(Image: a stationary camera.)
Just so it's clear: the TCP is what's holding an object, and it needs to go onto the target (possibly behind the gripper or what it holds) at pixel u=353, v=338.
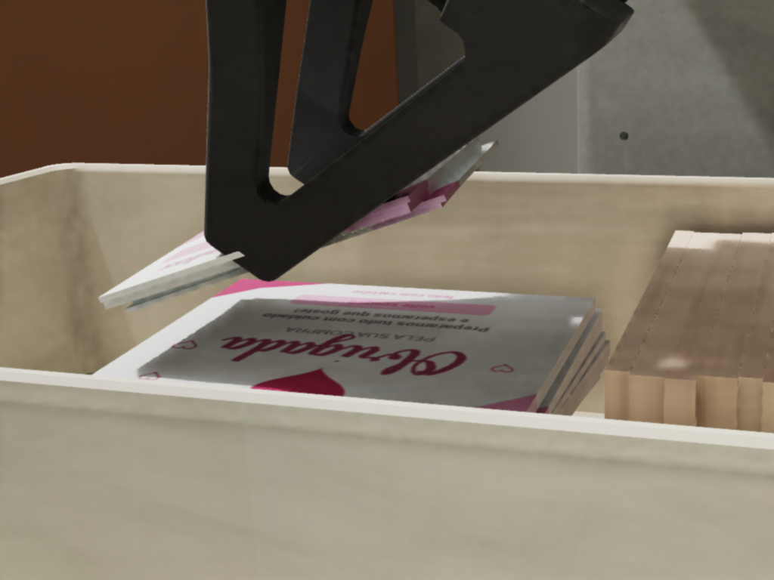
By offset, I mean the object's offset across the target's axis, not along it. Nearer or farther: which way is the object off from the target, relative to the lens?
Farther

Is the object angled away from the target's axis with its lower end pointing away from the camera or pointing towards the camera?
Towards

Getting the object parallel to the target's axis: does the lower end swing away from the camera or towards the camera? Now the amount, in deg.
Away, 6 deg

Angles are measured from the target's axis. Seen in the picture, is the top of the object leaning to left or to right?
left

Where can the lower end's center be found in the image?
(320, 227)

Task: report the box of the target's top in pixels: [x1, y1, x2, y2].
[71, 276, 597, 427]

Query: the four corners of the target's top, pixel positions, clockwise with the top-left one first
(71, 387), (240, 276), (597, 295), (518, 427)

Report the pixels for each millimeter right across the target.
5.1

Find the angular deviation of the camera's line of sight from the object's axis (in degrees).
82 deg

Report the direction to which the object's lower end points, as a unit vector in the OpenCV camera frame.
[0.37, 0.91, 0.20]

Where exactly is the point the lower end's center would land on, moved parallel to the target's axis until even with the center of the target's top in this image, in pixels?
(328, 334)
